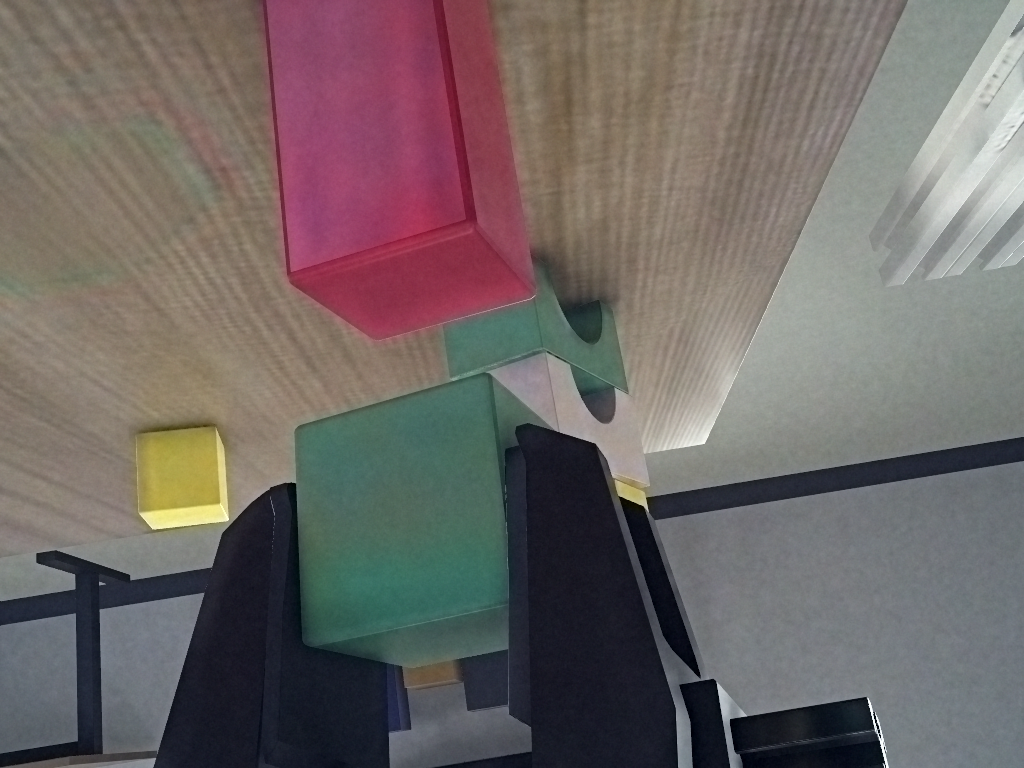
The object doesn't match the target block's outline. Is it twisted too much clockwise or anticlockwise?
anticlockwise

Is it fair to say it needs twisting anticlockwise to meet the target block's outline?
No

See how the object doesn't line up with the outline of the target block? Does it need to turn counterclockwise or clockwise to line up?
clockwise

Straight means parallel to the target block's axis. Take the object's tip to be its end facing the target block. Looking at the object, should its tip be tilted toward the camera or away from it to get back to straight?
toward

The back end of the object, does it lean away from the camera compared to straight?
No

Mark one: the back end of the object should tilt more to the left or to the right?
right

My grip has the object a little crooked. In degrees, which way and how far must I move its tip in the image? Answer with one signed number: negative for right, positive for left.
1.8°
